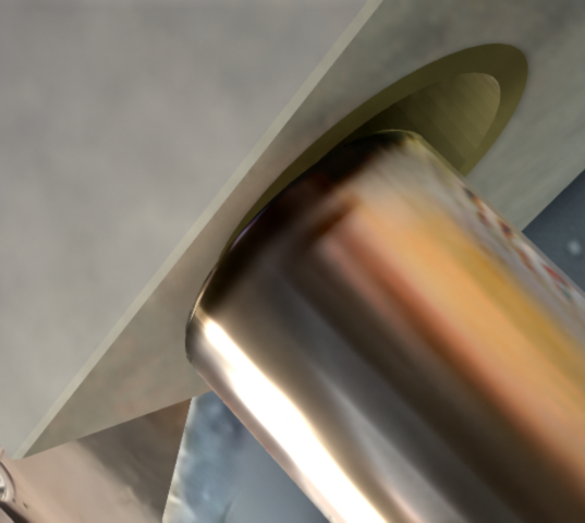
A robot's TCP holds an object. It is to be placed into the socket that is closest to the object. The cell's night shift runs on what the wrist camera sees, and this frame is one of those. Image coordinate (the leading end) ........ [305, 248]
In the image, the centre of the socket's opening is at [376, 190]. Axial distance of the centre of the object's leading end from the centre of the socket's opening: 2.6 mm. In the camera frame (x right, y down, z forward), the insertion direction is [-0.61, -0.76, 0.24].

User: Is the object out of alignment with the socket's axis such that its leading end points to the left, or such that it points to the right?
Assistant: Left
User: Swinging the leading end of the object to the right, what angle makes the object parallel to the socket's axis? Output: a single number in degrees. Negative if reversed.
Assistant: 7
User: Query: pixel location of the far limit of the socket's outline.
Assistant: [398, 228]
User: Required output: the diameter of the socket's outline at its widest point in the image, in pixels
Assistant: 322
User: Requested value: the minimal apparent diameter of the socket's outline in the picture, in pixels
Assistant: 104
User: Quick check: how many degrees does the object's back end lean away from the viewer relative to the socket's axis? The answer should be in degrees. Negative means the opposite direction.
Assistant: 0
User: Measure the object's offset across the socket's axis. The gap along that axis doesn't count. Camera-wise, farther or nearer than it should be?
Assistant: Nearer
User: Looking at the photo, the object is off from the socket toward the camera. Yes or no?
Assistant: Yes
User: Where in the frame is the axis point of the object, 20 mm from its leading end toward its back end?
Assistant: [471, 414]
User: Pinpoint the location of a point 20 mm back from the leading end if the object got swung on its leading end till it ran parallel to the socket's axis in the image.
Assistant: [450, 434]
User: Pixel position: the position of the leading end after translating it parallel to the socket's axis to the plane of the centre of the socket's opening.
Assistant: [287, 225]
